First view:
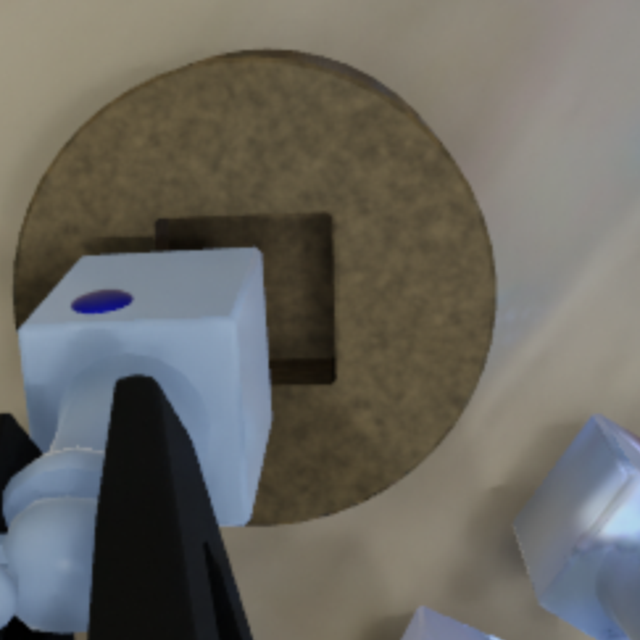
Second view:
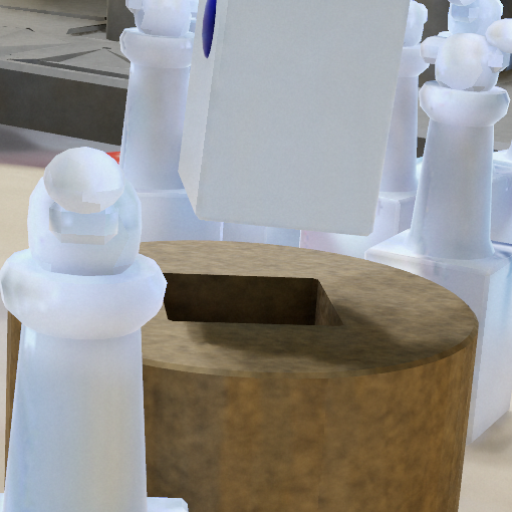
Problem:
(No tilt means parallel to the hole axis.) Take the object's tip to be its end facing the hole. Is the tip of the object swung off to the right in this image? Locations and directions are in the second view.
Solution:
No.

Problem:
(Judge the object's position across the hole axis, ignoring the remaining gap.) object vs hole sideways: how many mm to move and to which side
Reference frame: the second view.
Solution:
2.6 mm, left

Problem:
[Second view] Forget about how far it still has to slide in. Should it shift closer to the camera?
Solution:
No

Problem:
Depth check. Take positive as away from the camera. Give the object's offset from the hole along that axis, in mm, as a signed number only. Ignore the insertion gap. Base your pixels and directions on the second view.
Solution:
-7.8
